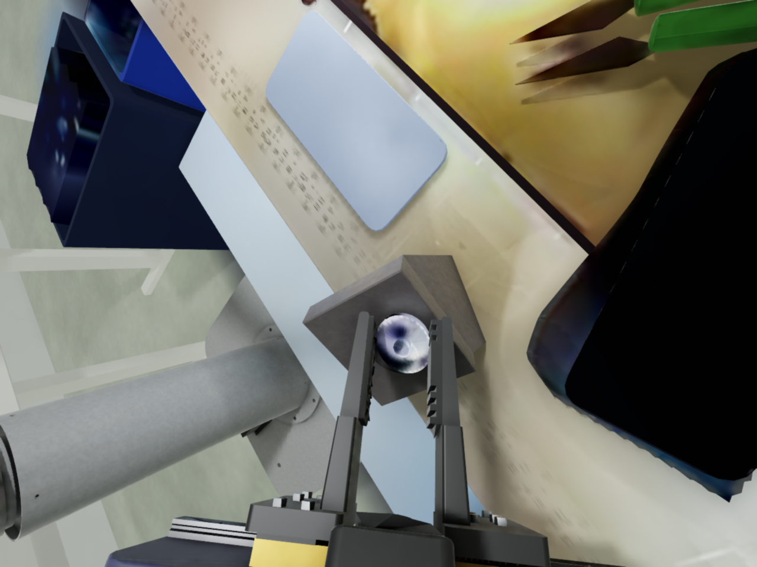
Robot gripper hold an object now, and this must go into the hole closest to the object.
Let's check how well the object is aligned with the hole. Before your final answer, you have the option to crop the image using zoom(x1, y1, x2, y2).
zoom(330, 250, 480, 400)
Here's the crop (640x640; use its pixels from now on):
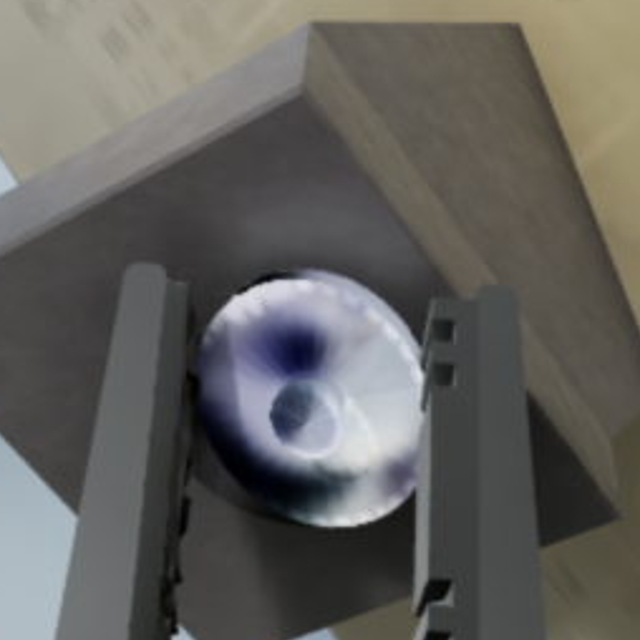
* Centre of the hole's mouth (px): (283, 429)
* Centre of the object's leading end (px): (320, 384)
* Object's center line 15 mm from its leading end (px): (315, 432)
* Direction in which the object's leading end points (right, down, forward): [0.10, -0.12, 0.99]
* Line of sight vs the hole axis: 43°
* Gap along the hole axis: 4.8 mm
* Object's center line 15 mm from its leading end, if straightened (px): (311, 494)
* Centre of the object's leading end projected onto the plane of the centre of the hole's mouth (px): (323, 353)
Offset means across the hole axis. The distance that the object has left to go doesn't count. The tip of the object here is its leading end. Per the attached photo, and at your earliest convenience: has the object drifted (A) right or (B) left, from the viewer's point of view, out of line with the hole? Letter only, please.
A
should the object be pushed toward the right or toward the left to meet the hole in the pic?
toward the left
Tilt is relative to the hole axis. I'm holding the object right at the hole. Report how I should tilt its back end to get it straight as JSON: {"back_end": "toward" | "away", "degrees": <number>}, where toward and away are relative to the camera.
{"back_end": "away", "degrees": 24}
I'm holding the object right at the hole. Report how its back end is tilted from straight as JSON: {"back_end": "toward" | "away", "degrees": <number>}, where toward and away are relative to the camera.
{"back_end": "toward", "degrees": 24}
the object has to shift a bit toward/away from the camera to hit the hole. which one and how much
away, 10.9 mm
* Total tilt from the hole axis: 24°
